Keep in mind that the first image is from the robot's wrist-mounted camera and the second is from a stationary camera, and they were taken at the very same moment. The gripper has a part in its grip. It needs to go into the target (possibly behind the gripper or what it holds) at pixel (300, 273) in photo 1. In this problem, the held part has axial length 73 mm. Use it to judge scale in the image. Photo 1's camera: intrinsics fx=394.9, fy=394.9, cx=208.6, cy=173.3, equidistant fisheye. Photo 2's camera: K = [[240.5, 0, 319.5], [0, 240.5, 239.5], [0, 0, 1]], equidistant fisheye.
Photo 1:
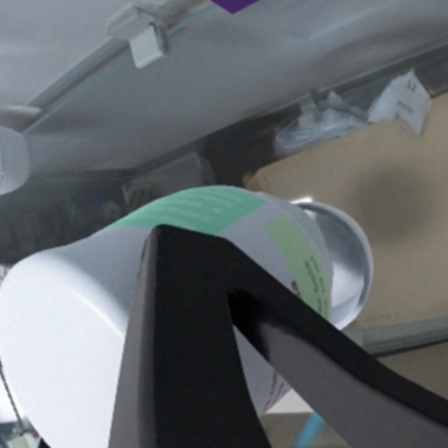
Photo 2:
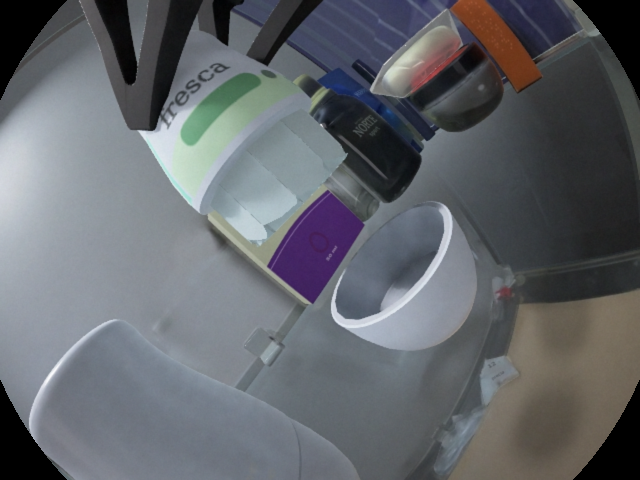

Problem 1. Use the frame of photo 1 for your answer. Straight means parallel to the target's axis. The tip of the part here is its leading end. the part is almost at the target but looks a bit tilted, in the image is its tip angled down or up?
its tip is angled up.
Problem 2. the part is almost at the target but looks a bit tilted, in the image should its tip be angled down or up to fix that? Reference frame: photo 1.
its tip should be angled down.
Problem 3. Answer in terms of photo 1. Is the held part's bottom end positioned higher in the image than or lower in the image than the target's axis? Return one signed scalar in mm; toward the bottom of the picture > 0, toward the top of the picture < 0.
-10.6
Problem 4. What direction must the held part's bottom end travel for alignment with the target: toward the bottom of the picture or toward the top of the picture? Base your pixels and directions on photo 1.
down
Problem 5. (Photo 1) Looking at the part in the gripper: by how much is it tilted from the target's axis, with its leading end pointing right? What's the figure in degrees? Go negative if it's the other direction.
-2.0
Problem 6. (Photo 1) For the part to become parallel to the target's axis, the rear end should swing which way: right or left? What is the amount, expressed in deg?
2.0 deg left
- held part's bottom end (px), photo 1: [257, 267]
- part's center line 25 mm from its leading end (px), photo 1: [217, 297]
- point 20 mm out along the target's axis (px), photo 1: [281, 289]
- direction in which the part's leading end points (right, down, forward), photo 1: [0.49, -0.09, 0.86]
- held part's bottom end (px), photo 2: [300, 199]
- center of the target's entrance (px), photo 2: [384, 258]
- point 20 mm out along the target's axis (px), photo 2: [342, 218]
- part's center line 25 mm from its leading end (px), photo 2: [249, 150]
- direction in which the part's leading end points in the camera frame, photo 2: [0.71, 0.67, 0.23]
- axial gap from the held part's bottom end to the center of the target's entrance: 33.5 mm
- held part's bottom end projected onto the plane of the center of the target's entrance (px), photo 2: [367, 259]
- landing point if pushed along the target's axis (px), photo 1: [295, 245]
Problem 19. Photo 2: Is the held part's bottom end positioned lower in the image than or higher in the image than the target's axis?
lower
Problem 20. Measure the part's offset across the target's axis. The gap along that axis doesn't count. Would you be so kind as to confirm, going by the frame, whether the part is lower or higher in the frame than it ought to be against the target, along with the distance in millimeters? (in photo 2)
Lower, 4.5 mm
